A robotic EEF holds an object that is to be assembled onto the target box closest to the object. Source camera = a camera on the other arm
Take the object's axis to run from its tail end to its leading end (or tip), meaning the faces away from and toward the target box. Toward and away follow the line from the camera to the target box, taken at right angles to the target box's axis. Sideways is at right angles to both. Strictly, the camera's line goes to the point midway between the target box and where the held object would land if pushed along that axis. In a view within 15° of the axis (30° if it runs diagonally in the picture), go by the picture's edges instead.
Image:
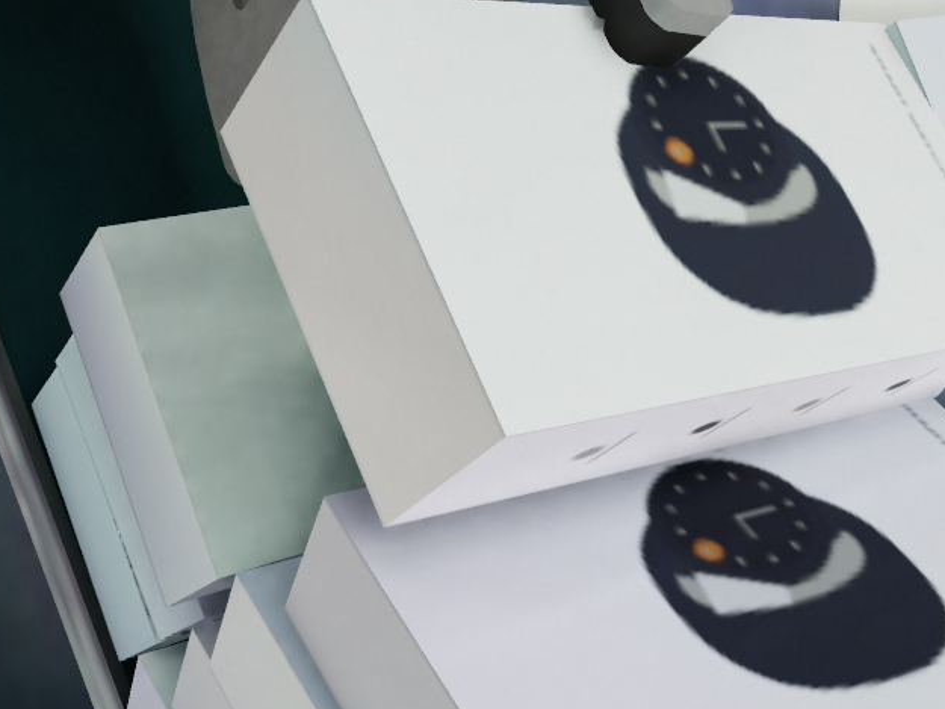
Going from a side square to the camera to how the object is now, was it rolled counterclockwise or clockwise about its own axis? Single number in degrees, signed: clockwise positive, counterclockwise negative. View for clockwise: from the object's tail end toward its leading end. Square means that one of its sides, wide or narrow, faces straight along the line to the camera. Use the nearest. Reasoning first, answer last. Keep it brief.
Across its leading end, its midline runs from (537, 126) to (696, 454)
Square to the camera, that would run from (492, 138) to (736, 431)
So it's rolled about 22° clockwise
So: 22
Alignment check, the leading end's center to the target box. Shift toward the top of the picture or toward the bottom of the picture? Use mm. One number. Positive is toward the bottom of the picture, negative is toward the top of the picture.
-9.8
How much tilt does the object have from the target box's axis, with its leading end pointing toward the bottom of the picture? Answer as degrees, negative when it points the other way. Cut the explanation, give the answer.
6
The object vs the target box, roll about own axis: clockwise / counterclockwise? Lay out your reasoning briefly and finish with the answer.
Across its leading end, its midline runs from (537, 126) to (696, 454)
Matched to the target box, that would run from (532, 127) to (701, 452)
So it's rolled about 2° clockwise
So: clockwise
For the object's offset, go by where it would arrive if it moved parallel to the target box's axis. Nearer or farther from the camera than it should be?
farther
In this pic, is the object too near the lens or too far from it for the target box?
Too far
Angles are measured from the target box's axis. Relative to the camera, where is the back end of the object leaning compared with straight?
Away from the camera
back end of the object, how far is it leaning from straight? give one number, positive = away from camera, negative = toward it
+8°
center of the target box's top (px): (459, 332)
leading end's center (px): (614, 284)
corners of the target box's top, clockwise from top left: (96, 225), (644, 144), (749, 418), (217, 581)
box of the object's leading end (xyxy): [220, 123, 917, 527]
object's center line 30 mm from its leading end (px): (723, 195)
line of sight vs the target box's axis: 40°
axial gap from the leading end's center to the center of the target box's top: 43.5 mm
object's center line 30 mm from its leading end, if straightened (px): (722, 217)
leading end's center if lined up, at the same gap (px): (576, 252)
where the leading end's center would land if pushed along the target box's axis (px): (493, 359)
